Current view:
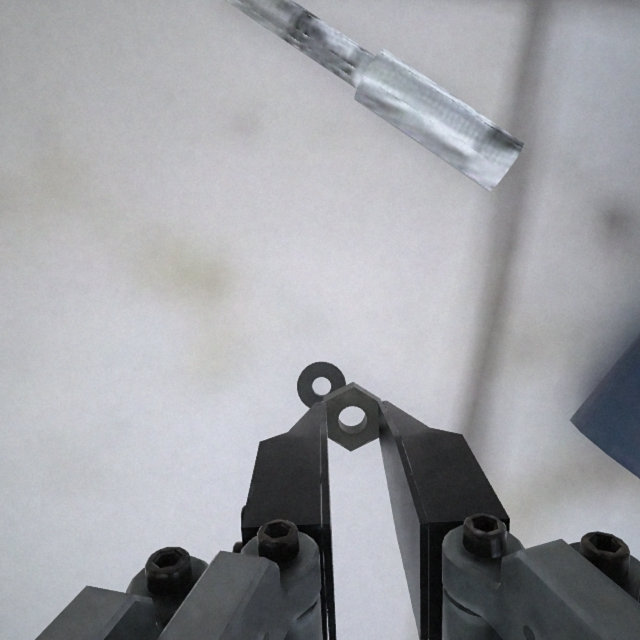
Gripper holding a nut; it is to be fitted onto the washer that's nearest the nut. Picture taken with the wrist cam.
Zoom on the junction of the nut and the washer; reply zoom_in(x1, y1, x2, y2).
zoom_in(270, 300, 460, 490)
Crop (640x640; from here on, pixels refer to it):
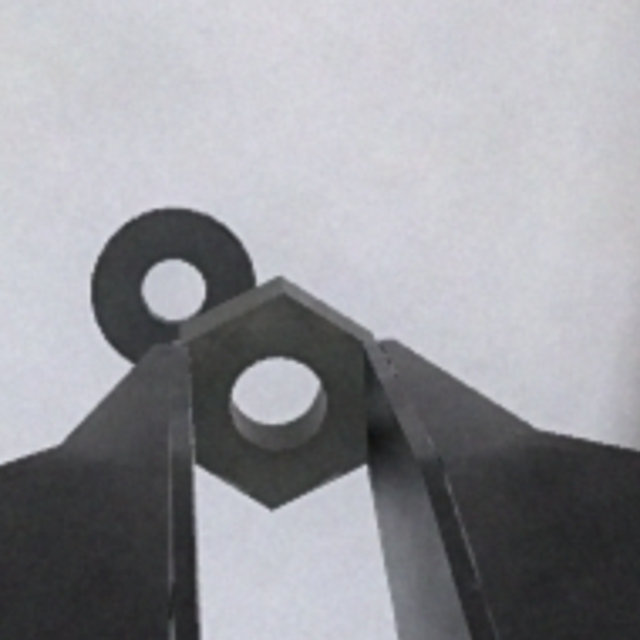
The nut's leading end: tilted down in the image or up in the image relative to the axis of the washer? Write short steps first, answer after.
Leading end at [273, 377]
10 mm back along its center line: [281, 423]
If it were straight, that would be at [278, 399]
The difference has a component of 24.6 px down in the image
At about 14.61 px/mm, that's 24.6 / 14.61 = 1.7 mm
Its back end leans asin(1.7 / 10) = 10° that way, so its leading end points up in the image
Answer: Up
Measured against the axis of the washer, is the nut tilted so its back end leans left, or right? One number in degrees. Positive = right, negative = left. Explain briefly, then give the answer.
Leading end at [273, 377]
10 mm back along its center line: [281, 423]
If it were straight, that would be at [278, 399]
The difference has a component of 3.5 px right
At about 14.57 px/mm, that's 3.5 / 14.57 = 0.2 mm
Its back end leans asin(0.2 / 10) = 1° that way, so its leading end points left
Answer: 1
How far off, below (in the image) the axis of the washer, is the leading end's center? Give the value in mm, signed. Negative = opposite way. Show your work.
Leading end at [273, 377], washer at [173, 292]
Gap along the axis ≈ 5.9 mm
Pushed straight on, it lands at [270, 366]
Its miss has a component of 74.0 px down in the image
Scale that way ≈ 12.97 px/mm
Offset = 74.0 / 12.97 = 5.7 mm
Answer: 5.7
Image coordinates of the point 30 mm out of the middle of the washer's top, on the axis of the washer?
[164, 341]
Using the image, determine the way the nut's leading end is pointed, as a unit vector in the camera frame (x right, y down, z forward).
[0.00, -0.15, 0.99]
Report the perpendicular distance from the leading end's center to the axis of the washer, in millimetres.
9.4
